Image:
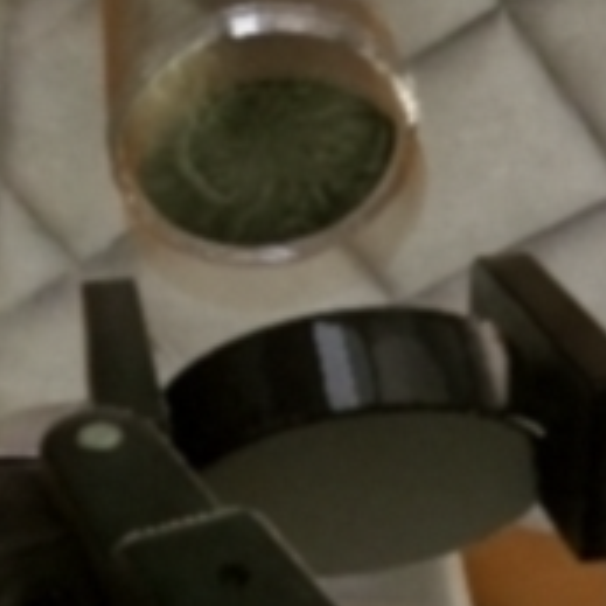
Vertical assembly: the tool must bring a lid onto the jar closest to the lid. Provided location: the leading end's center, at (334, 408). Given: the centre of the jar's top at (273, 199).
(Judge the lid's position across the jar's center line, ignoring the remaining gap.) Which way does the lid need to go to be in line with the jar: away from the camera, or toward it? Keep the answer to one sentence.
It needs to go toward the camera.
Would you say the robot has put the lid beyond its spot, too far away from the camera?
Yes
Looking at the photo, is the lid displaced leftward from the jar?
No
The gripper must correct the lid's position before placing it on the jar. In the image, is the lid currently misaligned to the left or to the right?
To the right
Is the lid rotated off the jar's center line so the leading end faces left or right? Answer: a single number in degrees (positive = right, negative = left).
-0.5
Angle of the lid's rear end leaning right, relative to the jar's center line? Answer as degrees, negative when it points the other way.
0.5
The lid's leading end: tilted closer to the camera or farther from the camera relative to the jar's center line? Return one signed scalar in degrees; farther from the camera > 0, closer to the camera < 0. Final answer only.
-15.1
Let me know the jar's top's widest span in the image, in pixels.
308
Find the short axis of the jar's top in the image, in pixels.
238
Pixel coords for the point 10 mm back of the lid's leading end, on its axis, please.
(352, 486)
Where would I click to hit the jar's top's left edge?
(125, 229)
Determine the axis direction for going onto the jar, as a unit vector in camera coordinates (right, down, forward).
[0.03, -0.59, 0.80]
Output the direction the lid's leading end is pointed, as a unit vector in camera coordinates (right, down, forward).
[-0.05, -0.77, 0.63]
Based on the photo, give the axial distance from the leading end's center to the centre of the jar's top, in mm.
29.1
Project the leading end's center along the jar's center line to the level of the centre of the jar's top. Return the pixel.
(299, 253)
